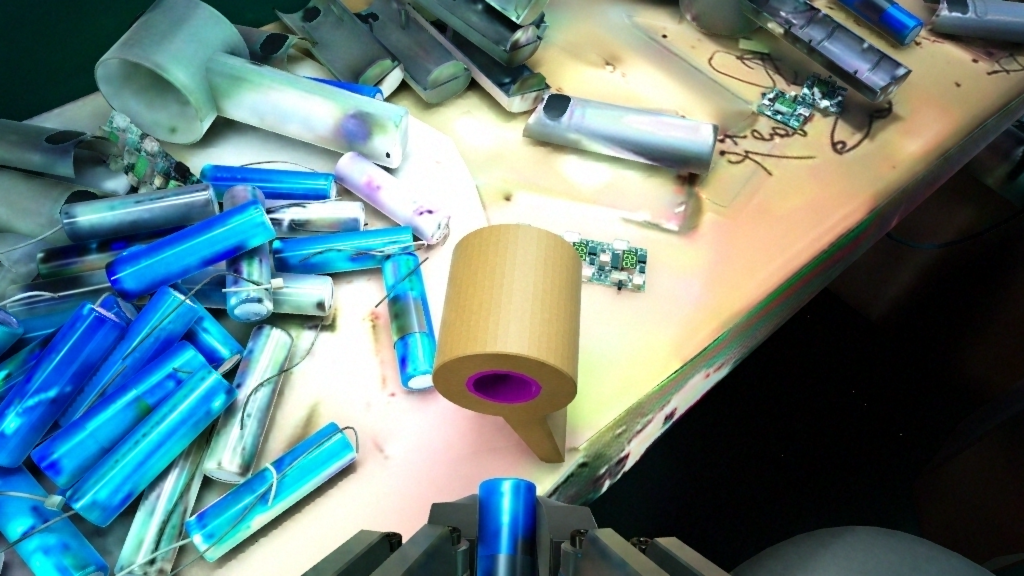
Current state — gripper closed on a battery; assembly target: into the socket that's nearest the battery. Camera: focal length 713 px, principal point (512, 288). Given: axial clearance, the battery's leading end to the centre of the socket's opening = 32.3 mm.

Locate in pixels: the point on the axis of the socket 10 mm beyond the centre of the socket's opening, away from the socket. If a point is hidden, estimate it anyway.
(501, 415)
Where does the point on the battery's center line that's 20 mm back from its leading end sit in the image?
(505, 551)
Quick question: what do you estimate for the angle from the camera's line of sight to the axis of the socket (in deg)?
64°
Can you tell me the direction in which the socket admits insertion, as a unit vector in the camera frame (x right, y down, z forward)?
[0.09, -0.83, 0.55]
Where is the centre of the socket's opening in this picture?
(503, 388)
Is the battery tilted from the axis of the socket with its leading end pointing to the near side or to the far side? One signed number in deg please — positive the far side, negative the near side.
-4
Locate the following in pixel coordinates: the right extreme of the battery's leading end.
(536, 485)
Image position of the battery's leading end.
(507, 484)
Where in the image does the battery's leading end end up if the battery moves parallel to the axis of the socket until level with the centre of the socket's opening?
(516, 389)
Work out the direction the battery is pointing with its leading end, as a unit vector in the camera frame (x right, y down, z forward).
[0.02, -0.87, 0.50]
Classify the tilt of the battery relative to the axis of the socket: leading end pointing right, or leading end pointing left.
left
